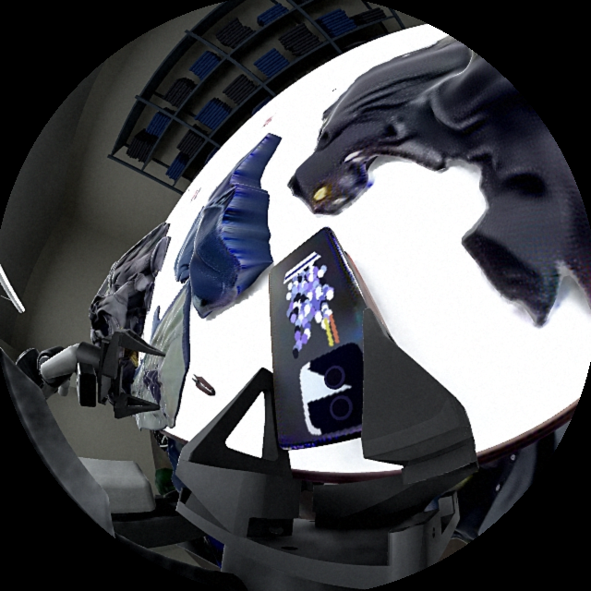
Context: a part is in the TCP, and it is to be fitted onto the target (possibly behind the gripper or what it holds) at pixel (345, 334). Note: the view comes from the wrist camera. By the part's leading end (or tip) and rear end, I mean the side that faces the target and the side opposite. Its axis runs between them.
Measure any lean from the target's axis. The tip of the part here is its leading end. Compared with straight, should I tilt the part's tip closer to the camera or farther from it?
Farther from the camera.
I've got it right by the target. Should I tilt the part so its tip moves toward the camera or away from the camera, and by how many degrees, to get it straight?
Tip away from the camera, 9°
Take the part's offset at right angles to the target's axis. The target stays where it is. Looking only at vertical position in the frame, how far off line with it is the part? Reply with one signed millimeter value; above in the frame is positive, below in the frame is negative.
+3 mm
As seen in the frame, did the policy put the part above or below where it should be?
Above
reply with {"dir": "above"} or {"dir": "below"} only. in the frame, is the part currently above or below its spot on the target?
{"dir": "above"}
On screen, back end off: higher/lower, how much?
Higher, 10°
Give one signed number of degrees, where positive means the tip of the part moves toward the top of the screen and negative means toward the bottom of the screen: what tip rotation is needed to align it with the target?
10
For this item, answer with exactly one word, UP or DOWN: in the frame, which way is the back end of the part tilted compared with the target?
UP
